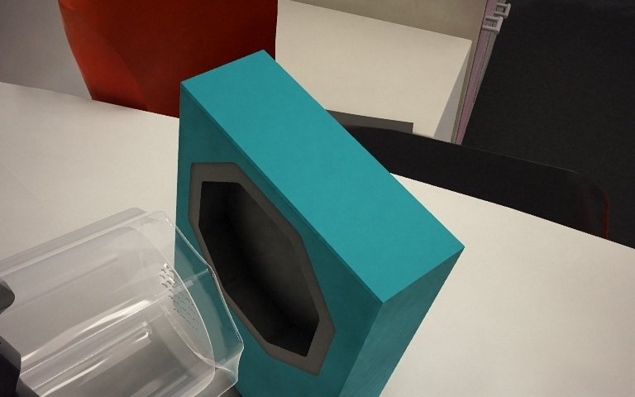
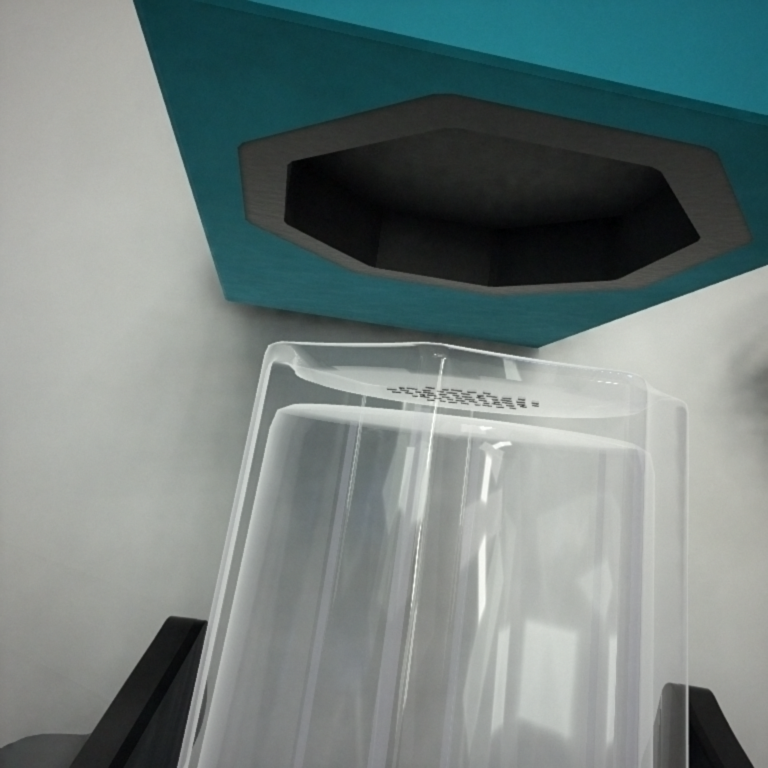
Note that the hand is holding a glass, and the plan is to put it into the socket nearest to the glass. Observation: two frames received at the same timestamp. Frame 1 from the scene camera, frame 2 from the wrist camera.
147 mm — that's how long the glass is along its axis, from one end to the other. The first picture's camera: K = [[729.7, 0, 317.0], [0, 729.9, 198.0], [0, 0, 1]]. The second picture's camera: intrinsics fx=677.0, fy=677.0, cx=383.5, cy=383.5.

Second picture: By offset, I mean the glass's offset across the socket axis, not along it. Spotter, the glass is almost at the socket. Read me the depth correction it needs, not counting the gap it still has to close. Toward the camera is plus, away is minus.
-7.2 mm
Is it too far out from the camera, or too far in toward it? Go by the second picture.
Too far in toward the camera, 7.2 mm.
